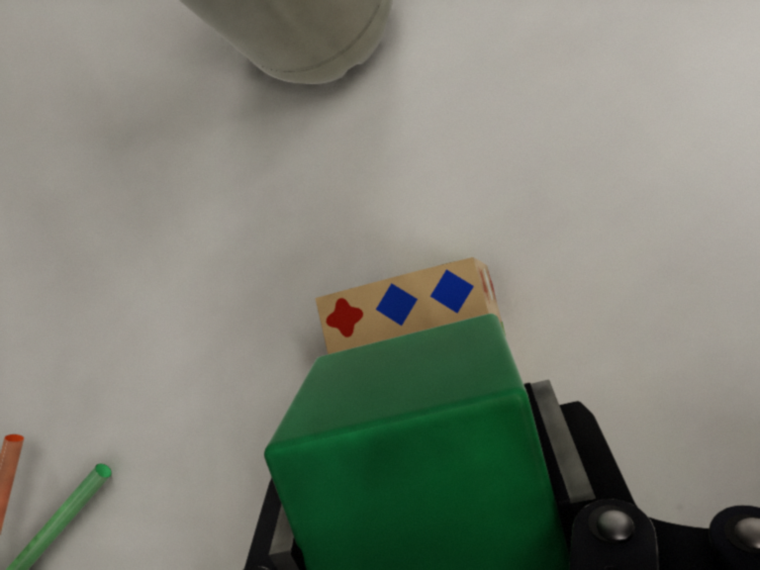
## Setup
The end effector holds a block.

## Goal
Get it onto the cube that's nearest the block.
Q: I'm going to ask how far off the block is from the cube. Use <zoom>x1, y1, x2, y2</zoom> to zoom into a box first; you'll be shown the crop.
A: <zoom>210, 110, 670, 570</zoom>
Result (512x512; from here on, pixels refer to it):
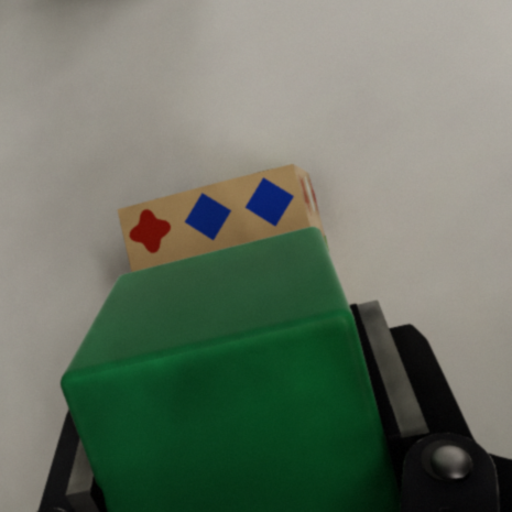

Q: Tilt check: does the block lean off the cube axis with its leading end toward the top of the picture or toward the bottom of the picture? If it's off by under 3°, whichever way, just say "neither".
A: up

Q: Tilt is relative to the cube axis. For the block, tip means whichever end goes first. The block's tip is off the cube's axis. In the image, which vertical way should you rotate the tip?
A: Down

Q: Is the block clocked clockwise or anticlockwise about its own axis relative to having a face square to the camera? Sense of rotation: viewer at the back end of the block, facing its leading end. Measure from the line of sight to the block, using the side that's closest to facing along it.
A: anticlockwise

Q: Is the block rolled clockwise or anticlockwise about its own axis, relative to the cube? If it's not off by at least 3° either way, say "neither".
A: neither

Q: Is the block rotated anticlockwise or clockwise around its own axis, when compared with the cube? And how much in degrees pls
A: 0.0°

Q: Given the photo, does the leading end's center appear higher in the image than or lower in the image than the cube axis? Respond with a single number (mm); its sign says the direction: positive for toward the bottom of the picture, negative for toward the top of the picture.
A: 13

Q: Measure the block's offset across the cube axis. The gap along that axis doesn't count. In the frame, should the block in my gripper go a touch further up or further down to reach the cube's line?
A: up

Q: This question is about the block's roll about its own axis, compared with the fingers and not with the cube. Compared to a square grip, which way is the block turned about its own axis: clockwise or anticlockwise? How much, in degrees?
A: anticlockwise, 0.5°

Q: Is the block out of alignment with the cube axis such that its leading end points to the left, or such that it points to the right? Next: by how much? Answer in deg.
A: left, 9.1°

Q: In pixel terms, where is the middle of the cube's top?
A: (224, 278)

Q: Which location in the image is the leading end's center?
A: (242, 342)

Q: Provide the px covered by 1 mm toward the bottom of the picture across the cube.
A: 3.6

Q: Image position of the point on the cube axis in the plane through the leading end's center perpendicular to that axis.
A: (207, 286)

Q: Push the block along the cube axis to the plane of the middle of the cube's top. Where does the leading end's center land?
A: (255, 327)
